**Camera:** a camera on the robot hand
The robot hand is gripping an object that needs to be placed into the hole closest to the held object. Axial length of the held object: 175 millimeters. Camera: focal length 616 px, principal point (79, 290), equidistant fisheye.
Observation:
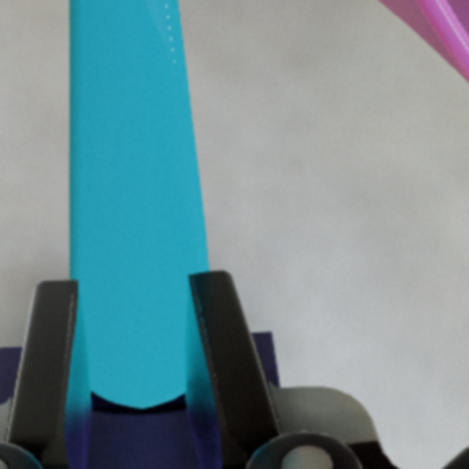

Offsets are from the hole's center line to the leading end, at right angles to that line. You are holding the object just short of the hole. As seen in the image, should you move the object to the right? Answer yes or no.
Yes

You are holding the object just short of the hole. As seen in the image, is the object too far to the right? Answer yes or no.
No

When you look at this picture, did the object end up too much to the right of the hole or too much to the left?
left

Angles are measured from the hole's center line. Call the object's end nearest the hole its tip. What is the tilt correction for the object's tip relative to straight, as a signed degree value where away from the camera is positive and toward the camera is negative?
+23.3°

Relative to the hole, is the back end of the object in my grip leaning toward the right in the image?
Yes

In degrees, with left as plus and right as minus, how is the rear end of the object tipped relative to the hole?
-2.1°

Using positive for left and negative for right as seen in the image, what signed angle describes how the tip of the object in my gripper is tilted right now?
2.1°

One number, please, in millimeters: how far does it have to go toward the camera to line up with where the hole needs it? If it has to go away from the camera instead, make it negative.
-2.7 mm
